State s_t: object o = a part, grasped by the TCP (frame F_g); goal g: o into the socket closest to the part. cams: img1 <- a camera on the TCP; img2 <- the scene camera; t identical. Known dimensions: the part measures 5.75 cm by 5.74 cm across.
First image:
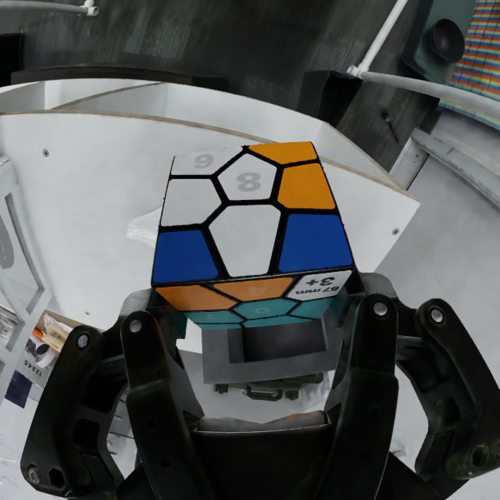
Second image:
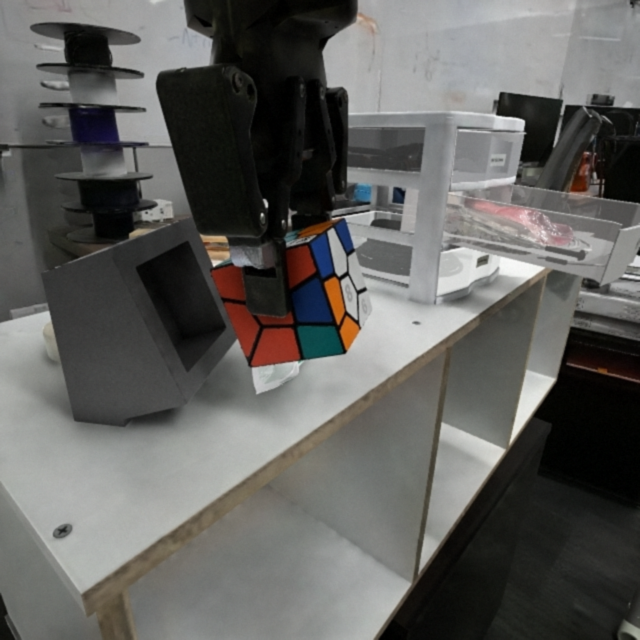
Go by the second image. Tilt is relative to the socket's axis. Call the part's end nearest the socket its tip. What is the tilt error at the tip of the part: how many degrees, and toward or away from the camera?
10.2° away from the camera
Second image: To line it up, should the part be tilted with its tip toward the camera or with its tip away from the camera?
Tilt it 10.2° with its tip toward the camera.
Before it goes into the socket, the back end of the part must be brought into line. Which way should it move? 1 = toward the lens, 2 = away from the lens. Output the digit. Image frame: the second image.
2
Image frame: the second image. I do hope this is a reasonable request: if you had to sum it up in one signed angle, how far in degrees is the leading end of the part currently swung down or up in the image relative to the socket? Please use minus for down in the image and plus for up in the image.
+2.7°
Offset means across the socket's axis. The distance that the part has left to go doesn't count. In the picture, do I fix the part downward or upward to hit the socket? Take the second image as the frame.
Fix it upward in the picture.
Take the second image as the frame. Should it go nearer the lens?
Yes
